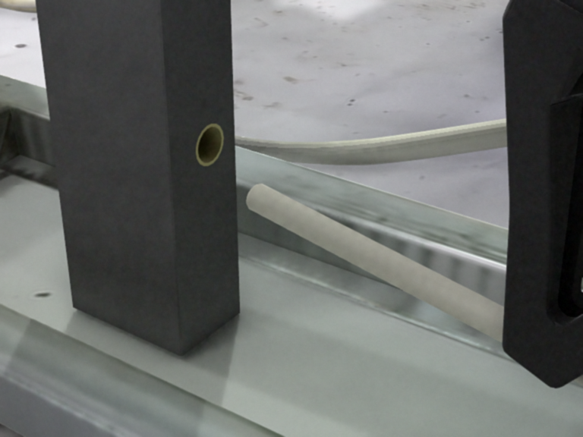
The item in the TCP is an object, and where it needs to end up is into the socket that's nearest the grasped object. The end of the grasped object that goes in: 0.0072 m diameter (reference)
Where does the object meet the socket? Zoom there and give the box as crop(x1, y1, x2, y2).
crop(130, 50, 350, 270)
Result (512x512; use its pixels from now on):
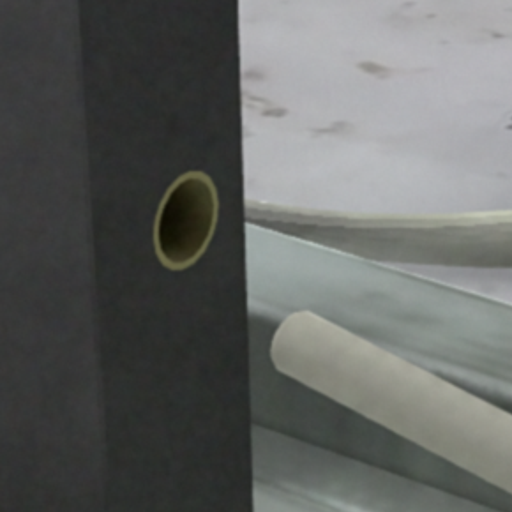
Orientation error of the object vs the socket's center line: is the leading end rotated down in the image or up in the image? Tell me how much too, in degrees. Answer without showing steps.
7.5° up
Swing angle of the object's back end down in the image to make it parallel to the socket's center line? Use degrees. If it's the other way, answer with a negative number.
-7.5
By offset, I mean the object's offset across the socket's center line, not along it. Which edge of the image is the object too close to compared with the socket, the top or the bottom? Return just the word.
bottom
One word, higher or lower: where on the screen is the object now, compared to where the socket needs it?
lower
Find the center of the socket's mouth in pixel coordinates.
(186, 220)
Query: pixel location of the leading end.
(290, 339)
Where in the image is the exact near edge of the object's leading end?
(272, 334)
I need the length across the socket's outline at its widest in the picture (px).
88
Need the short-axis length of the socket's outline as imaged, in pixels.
50
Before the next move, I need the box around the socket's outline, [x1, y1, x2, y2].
[158, 178, 213, 262]
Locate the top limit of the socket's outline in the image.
(199, 178)
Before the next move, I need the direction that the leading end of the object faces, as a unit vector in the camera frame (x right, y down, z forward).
[-0.77, -0.40, 0.49]
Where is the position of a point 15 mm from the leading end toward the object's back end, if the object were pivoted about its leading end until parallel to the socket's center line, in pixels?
(404, 377)
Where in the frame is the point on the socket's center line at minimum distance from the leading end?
(313, 260)
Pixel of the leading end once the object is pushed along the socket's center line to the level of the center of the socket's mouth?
(164, 296)
